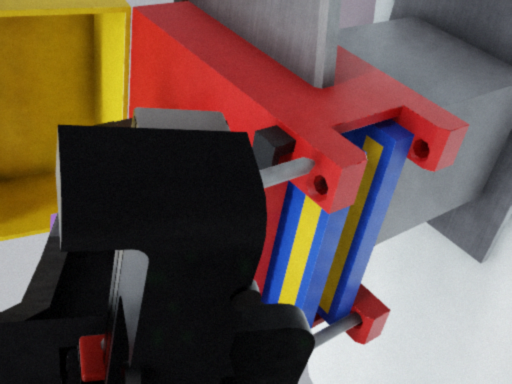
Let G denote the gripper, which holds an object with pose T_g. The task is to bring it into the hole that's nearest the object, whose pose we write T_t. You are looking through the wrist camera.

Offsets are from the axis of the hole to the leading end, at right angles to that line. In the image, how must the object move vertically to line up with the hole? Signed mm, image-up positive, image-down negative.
-8.5 mm
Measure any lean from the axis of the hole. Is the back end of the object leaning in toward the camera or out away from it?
toward
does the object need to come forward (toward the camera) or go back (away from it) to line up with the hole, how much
back, 4.2 mm
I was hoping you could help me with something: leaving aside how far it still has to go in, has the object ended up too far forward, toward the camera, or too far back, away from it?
forward
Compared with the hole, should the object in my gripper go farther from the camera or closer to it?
It should go farther from the camera.
